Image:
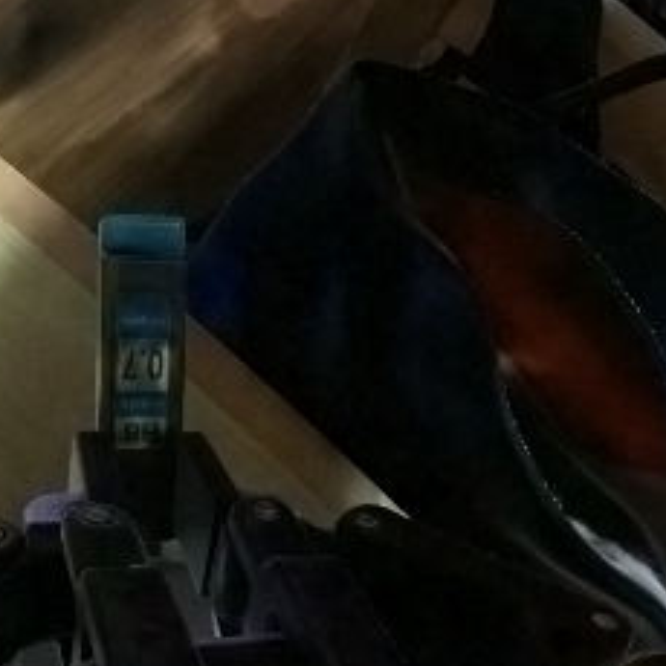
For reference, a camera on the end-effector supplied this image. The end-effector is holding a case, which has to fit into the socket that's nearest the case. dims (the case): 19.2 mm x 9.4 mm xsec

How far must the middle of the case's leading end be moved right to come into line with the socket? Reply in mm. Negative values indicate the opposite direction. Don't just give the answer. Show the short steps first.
Leading end at (133,537), socket at (120,548)
Gap along the axis ≈ 3.2 mm
Pushed straight in, it lands at (132,550)
Its miss has a component of 12.2 px right
Scale that way ≈ 4.22 px/mm
Offset = 12.2 / 4.22 = 2.9 mm
Final answer: -2.9

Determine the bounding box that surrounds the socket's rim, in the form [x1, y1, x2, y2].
[69, 540, 174, 557]

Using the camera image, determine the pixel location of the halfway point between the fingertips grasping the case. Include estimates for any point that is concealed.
(136,466)

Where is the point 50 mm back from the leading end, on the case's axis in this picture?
(141,323)

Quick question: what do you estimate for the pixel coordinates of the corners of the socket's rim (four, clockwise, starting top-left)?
(69,540), (161,541), (174,557), (75,556)

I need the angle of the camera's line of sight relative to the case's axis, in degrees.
72°
